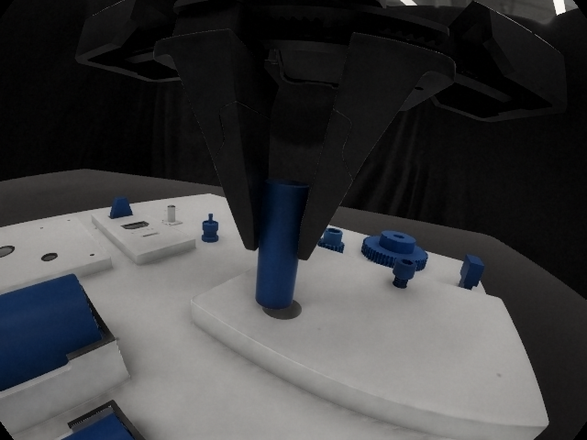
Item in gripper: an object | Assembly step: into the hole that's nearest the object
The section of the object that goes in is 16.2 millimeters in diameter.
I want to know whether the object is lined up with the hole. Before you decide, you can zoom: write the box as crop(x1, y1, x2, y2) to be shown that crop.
crop(190, 160, 410, 380)
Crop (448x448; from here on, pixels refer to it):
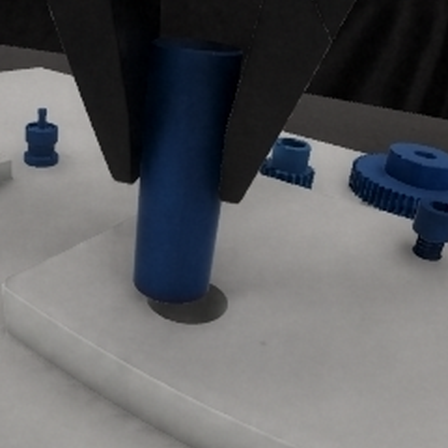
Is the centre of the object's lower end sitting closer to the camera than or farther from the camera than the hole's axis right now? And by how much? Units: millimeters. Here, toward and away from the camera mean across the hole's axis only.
Farther, 2.7 mm
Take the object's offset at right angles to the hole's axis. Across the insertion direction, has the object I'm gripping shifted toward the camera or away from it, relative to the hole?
It has shifted away from the camera.
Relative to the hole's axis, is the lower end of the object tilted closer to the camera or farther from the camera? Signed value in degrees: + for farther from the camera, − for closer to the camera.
1
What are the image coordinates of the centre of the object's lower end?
(171, 282)
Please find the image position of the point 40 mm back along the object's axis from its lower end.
(191, 97)
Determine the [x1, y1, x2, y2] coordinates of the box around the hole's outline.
[146, 276, 227, 323]
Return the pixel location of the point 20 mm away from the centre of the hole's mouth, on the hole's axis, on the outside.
(198, 213)
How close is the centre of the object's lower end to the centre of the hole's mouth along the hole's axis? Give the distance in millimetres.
1.7 mm
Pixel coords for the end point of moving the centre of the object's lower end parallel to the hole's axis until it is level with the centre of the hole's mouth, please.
(170, 289)
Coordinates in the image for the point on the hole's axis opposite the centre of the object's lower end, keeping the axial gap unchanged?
(188, 292)
